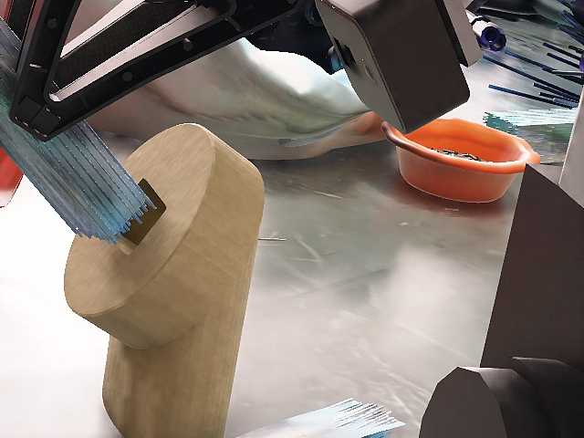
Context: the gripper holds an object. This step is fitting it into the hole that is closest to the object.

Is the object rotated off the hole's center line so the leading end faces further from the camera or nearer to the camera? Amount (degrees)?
Further, 2°
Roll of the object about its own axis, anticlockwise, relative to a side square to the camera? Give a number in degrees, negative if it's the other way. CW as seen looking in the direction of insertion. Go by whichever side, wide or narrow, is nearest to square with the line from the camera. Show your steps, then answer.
Across its leading end, its midline runs from (98, 243) to (135, 203)
Square to the camera, that would run from (95, 241) to (139, 205)
So it's rolled about 19° anticlockwise
=> 19
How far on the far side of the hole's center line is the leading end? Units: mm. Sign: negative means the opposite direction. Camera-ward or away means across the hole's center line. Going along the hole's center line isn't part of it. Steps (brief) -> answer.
Leading end at (117, 223), hole at (135, 216)
Gap along the axis ≈ 3.4 mm
Pushed straight in, it lands at (126, 228)
Its miss has a component of 0.8 px further from the camera
Scale that way ≈ 1.41 px/mm
Offset = 0.8 / 1.41 = 0.6 mm
=> 0.6
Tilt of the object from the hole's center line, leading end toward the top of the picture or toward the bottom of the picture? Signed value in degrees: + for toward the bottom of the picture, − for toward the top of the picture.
15
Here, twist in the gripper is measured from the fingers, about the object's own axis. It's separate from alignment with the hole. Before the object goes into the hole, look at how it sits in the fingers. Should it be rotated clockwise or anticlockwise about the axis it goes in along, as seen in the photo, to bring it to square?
It should be rotated clockwise.
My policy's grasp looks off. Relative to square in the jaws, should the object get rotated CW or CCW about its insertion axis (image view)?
CW
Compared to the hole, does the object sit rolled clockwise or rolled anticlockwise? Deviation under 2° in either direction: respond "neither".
Anticlockwise
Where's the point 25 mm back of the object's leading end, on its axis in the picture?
(68, 164)
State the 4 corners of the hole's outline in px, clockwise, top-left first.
(143, 176), (168, 207), (127, 259), (104, 225)
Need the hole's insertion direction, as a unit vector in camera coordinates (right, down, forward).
[0.69, 0.51, 0.51]
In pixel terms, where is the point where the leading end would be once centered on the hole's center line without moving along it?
(127, 210)
